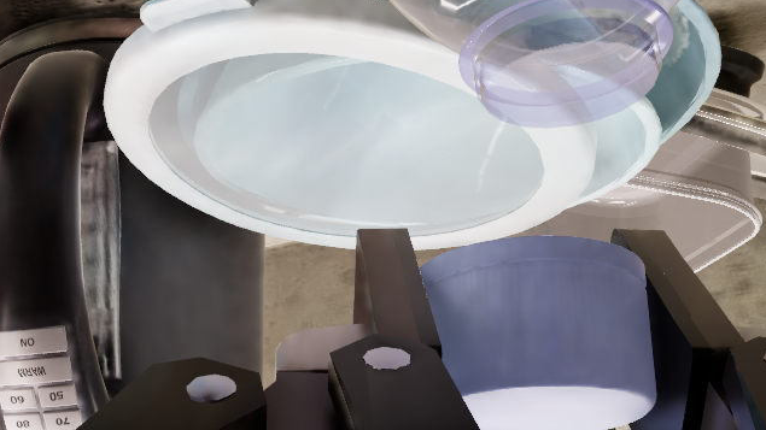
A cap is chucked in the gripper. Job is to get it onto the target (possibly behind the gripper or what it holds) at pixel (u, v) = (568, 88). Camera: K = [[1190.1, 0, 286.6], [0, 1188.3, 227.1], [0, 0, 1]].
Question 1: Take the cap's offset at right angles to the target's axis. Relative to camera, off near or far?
Near
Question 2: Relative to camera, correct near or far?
Far
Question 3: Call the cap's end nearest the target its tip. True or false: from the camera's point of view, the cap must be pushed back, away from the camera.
True
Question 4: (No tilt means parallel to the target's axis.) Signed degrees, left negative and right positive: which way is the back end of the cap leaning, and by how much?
-3°
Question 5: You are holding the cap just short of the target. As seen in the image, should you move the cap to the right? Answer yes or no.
Yes
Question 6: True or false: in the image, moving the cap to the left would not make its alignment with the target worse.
False
